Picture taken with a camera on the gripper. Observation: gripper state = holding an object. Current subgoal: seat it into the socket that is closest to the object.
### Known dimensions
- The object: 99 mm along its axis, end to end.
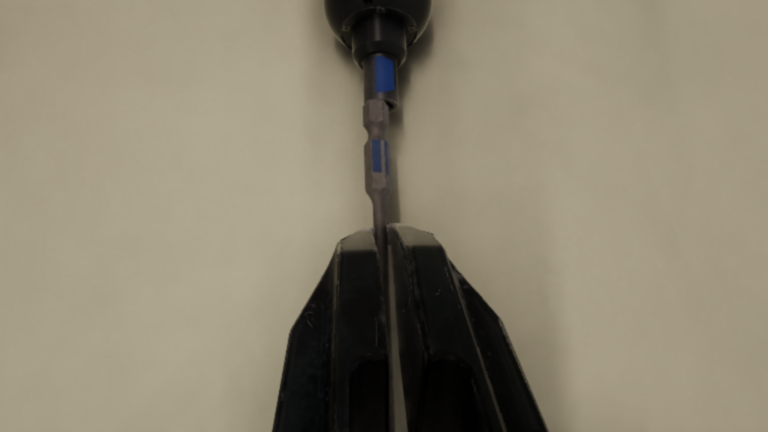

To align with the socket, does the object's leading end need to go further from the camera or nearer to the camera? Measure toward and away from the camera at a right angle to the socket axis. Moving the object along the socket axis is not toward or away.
Further

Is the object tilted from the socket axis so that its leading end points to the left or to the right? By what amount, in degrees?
0.3 deg left

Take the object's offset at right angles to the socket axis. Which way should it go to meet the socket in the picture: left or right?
Right

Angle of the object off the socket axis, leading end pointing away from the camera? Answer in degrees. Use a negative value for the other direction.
2.4

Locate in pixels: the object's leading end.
[375, 103]

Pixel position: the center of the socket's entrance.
[381, 107]

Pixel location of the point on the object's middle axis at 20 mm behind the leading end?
[378, 171]

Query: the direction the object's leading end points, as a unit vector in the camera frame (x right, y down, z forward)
[-0.04, -0.97, 0.25]

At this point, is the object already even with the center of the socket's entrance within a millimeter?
No

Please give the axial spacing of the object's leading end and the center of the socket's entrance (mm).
3.0

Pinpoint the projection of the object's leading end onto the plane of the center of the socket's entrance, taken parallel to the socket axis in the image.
[375, 93]

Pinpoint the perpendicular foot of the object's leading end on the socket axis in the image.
[381, 116]
